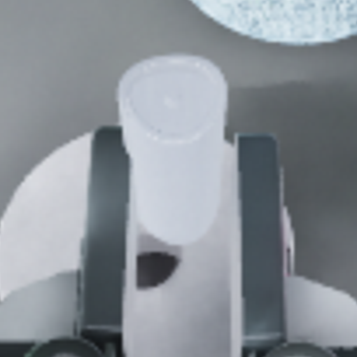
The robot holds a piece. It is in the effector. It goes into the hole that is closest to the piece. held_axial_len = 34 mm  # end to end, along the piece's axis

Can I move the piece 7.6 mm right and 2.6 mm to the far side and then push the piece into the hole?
Not yet. That move goes the wrong way. Shift the piece 7.6 mm left and 2.6 mm to the far side. Then guide it straight in.
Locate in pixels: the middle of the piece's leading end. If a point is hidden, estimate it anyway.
[176, 204]
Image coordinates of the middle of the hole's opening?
[142, 247]
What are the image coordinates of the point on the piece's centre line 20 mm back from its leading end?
[174, 146]
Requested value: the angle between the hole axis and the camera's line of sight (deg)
25.5
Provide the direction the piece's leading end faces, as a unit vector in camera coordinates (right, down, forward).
[0.01, 0.43, 0.90]
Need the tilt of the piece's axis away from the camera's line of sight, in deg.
26.8
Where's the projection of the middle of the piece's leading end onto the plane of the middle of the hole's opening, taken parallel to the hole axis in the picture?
[181, 253]
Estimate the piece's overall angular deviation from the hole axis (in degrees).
2.1
